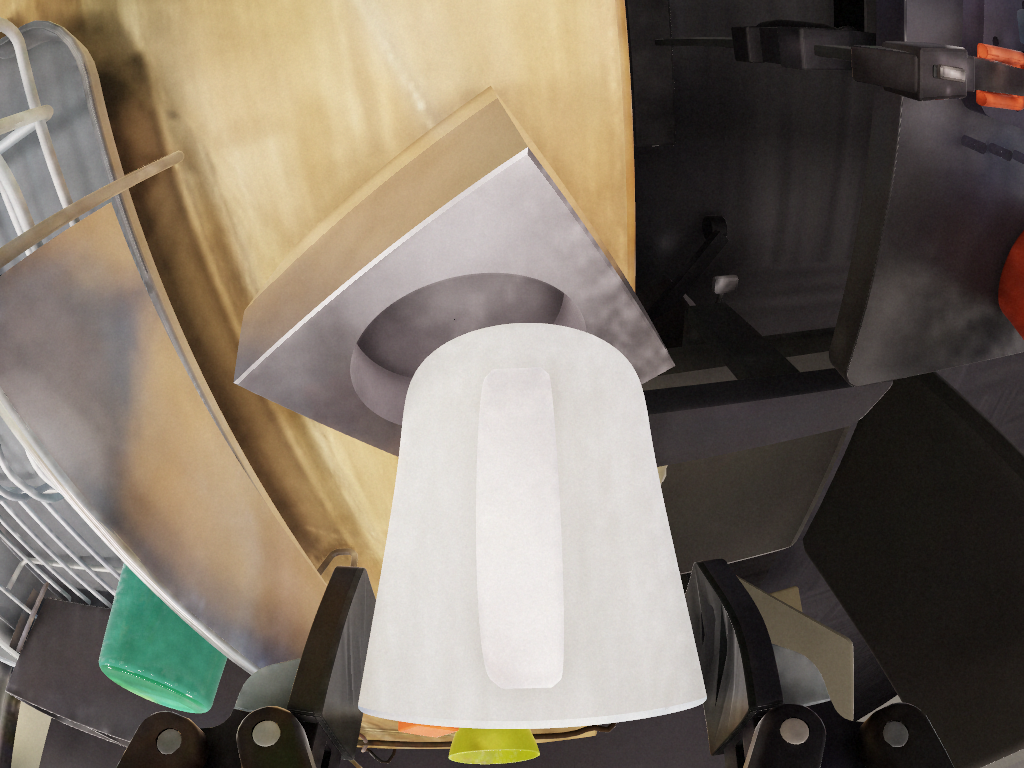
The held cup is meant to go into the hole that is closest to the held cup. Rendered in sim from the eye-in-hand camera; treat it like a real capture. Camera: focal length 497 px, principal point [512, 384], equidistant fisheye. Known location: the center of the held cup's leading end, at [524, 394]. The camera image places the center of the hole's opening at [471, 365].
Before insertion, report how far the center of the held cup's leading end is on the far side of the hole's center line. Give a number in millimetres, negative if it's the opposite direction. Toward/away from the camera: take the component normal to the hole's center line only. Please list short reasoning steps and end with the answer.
Leading end at [524, 394], hole at [471, 365]
Gap along the axis ≈ 9.3 mm
Pushed straight in, it lands at [516, 368]
Its miss has a component of 14.8 px further from the camera
Scale that way ≈ 2.13 px/mm
Offset = 14.8 / 2.13 = 6.9 mm
=> 6.9
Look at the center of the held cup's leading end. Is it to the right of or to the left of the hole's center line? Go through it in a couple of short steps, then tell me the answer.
Leading end at [524, 394], hole at [471, 365]
Gap along the axis ≈ 9.3 mm
Pushed straight in, it lands at [516, 368]
Its miss has a component of 42.3 px to the right
Scale that way ≈ 3.53 px/mm
Offset = 42.3 / 3.53 = 12.0 mm
=> right
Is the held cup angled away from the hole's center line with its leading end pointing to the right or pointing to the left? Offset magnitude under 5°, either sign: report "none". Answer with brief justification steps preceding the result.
Leading end at [524, 394]
50 mm back along its center line: [529, 573]
If it were straight, that would be at [577, 566]
The difference has a component of 48.0 px to the left
At about 4.31 px/mm, that's 48.0 / 4.31 = 11.1 mm
Its tail end leans asin(11.1 / 50) = 13° that way, so its leading end points to the right
=> right
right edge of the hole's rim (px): [586, 334]
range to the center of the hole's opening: 13.8 cm
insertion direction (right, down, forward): [-0.23, -0.79, 0.57]
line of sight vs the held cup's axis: 56°
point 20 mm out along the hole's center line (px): [486, 426]
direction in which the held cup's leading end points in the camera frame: [-0.01, -0.82, 0.58]
